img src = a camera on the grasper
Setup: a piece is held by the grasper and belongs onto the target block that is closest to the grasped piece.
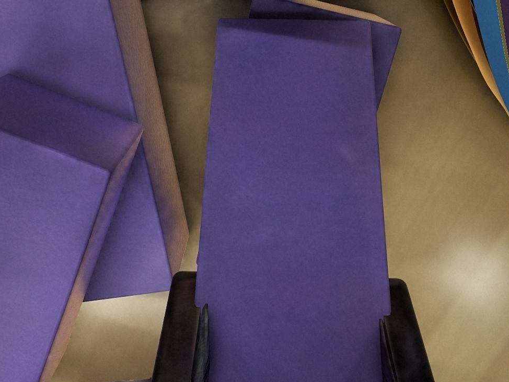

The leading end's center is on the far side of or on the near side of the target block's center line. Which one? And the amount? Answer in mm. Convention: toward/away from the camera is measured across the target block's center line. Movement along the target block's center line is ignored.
2.2 mm to the far side

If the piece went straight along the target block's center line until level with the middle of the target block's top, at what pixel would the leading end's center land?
[286, 165]

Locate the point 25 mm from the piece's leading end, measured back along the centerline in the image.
[290, 200]

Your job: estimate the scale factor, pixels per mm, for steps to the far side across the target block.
3.6

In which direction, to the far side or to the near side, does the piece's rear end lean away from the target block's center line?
Near side

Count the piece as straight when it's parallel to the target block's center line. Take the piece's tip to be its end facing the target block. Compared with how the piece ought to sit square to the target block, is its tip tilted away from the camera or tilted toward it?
Away from the camera

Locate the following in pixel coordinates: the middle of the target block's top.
[291, 156]

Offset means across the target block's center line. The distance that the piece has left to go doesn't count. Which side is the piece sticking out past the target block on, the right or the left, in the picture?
left

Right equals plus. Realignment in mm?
1.6 mm

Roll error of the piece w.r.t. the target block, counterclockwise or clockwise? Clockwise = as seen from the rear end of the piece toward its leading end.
Counterclockwise

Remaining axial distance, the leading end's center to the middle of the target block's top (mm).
5.9 mm

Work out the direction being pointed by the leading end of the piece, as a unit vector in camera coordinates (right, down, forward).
[0.03, -0.29, 0.96]

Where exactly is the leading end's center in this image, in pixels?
[287, 172]

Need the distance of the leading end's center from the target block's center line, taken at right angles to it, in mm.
2.7
